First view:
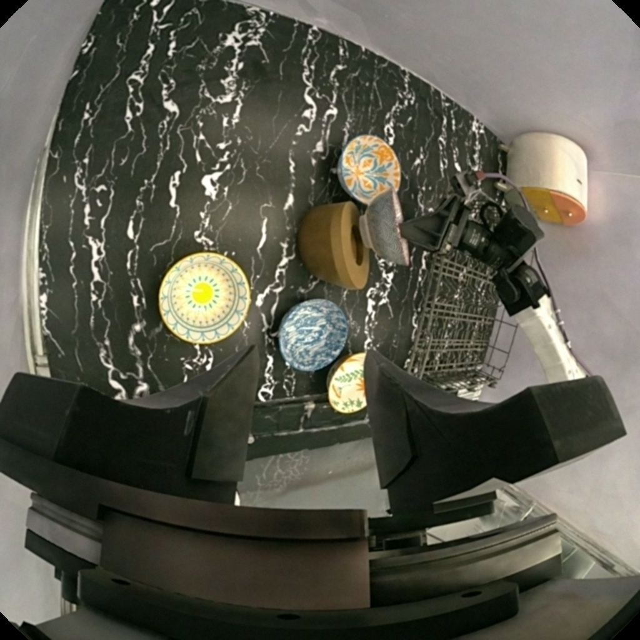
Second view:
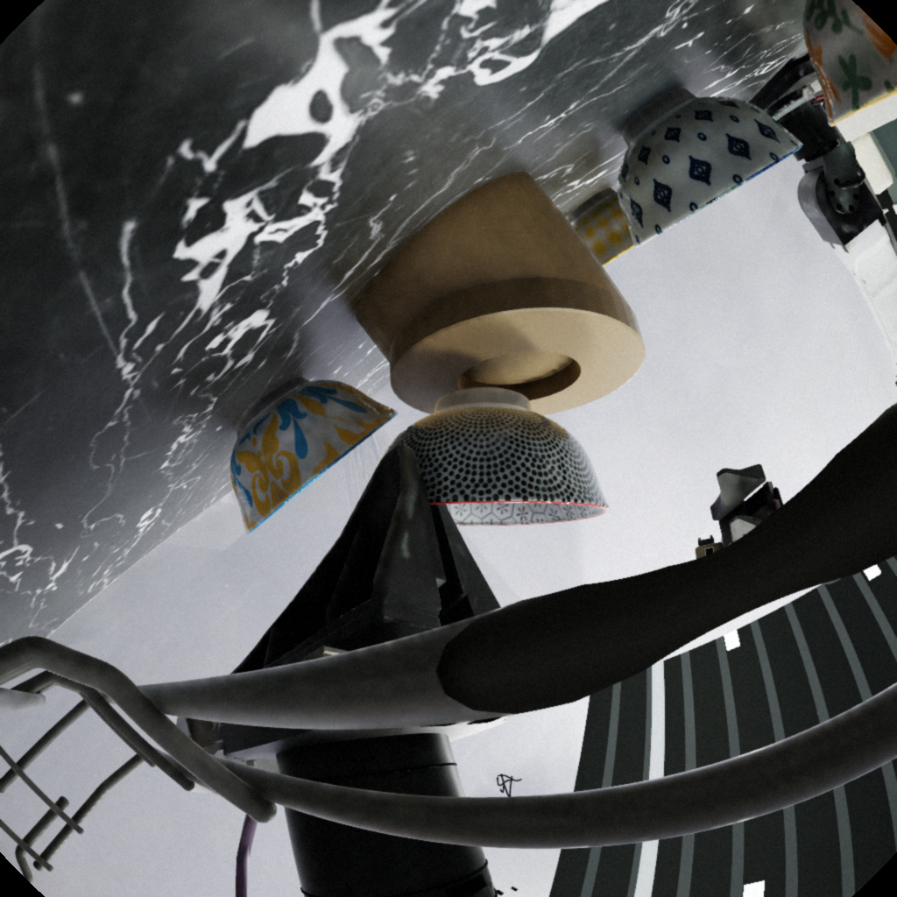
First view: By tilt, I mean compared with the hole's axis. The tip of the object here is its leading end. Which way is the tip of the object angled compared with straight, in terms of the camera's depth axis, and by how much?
Toward the camera, 3°
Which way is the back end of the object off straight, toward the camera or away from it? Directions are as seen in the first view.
Away from the camera, by 3°.
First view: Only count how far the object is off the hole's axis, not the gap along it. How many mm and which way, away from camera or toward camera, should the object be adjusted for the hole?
10.0 mm toward the camera.
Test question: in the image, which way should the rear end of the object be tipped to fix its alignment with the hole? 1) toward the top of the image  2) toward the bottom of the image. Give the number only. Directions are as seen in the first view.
2
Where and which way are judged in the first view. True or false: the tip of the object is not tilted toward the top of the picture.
True
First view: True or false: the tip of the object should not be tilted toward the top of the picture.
False
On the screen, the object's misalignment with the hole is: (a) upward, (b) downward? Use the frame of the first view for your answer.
(a) upward
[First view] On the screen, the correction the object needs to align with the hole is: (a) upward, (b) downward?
(b) downward
